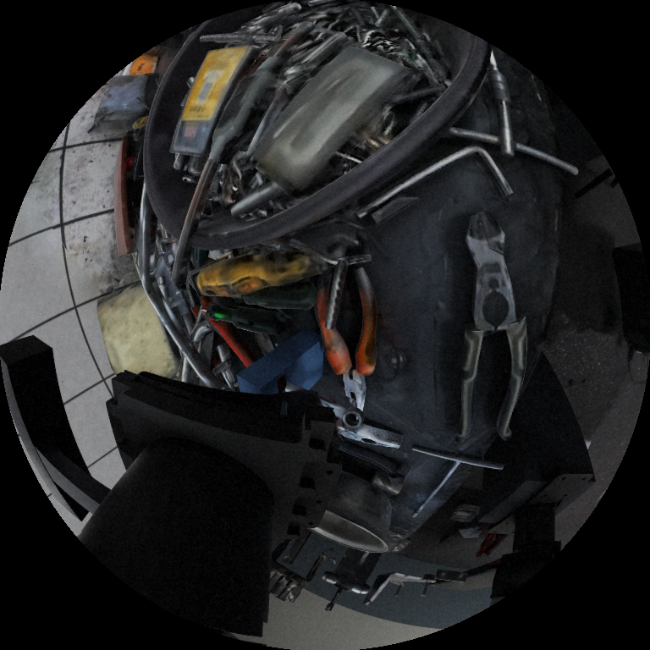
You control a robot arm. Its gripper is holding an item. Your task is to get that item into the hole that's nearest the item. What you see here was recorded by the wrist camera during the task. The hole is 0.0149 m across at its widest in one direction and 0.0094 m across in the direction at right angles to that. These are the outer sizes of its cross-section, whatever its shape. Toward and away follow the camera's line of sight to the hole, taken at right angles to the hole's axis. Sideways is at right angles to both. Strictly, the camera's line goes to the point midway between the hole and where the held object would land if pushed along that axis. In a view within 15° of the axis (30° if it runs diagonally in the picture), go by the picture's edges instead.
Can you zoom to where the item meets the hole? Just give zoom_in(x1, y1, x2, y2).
zoom_in(260, 330, 360, 430)
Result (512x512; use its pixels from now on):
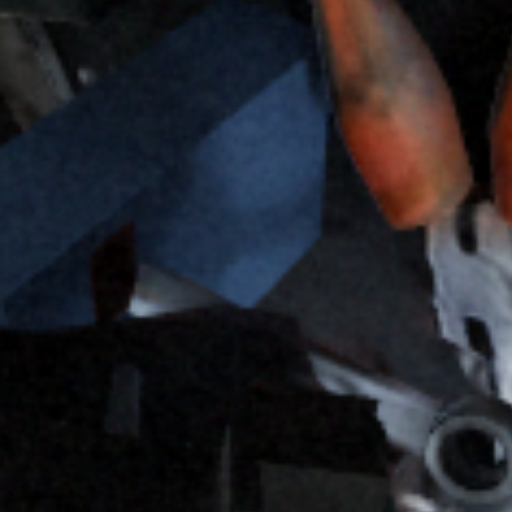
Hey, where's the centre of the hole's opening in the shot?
(114, 278)
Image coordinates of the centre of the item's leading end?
(140, 285)
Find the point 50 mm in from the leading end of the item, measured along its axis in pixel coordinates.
(428, 427)
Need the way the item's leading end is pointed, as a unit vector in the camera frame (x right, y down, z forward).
[-0.88, -0.33, 0.35]
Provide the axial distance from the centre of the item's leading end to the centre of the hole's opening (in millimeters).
2 mm
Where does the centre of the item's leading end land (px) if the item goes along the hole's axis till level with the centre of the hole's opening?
(129, 280)
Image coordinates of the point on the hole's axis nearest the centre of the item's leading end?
(125, 283)
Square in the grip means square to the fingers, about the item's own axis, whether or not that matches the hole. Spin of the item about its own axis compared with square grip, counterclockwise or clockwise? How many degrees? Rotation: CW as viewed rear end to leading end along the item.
Unclear from this view: somewhere between 20 degrees clockwise and 15 degrees counterclockwise. I'd look again from closer, or from another side.
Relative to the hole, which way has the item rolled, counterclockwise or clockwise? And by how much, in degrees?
Hard to tell from this view: somewhere between 43 degrees clockwise and 7 degrees clockwise. I'd look again from closer, or from another side.
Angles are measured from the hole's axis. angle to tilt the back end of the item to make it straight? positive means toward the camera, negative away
+5°
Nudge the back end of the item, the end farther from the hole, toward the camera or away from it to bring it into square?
Toward the camera
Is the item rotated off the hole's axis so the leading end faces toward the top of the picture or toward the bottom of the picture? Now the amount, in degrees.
up, 1 degree
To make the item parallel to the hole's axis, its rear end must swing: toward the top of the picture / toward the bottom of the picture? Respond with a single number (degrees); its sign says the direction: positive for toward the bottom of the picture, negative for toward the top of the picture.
-1
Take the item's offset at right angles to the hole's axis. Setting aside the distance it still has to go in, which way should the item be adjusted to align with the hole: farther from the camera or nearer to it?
Nearer
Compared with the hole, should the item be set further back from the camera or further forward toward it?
Further forward
